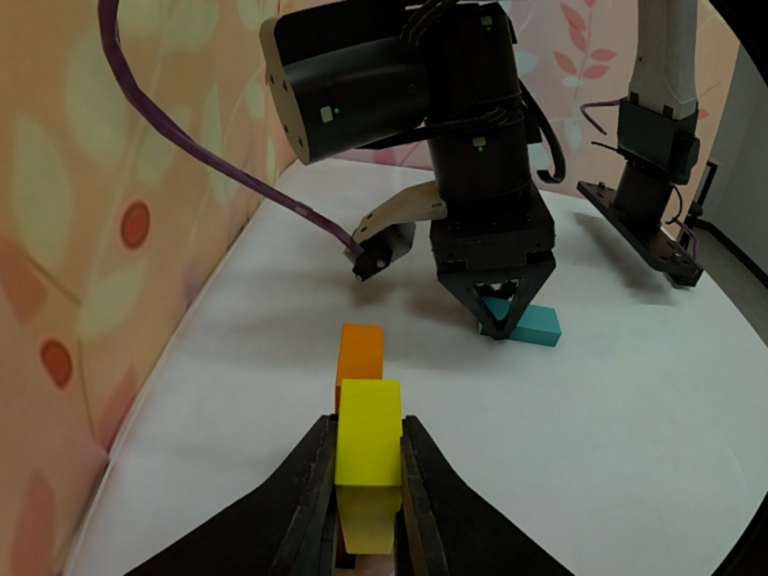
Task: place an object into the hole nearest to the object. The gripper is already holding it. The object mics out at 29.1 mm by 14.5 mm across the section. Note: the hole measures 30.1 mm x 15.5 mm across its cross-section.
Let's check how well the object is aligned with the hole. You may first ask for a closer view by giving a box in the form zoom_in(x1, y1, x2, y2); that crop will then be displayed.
zoom_in(250, 326, 500, 576)
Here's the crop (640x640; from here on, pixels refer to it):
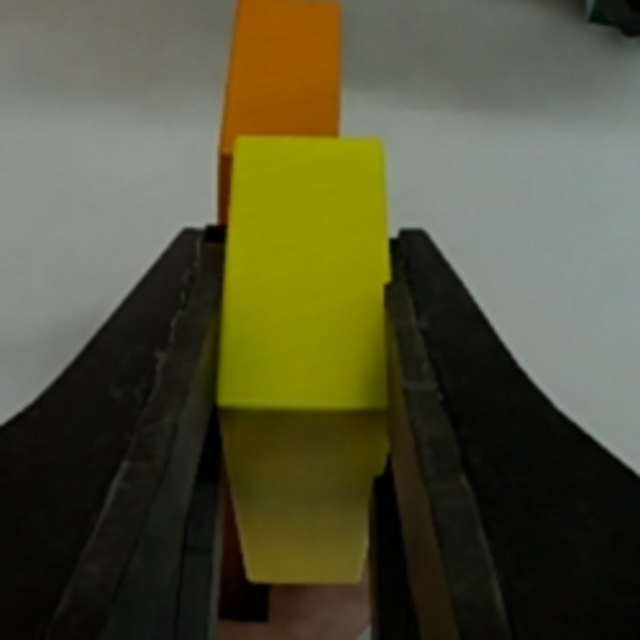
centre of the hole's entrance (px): (223, 528)
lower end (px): (303, 485)
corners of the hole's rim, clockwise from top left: (182, 436), (279, 445), (270, 623), (163, 614)
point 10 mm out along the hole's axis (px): (223, 509)
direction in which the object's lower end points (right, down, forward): [-0.04, 0.81, 0.59]
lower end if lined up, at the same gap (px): (223, 489)
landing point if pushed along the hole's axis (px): (295, 524)
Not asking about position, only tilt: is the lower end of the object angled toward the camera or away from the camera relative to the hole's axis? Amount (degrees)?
toward, 0.5 deg
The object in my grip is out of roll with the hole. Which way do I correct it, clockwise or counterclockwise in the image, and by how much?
Clockwise, by 1.8°.
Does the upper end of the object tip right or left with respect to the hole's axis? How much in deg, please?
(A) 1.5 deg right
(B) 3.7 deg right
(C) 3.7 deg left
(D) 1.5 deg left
C
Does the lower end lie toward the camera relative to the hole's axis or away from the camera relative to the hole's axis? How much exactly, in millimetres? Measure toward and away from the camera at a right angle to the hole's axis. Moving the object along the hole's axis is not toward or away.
away, 2.0 mm
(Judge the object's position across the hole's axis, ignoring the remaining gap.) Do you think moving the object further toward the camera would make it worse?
No
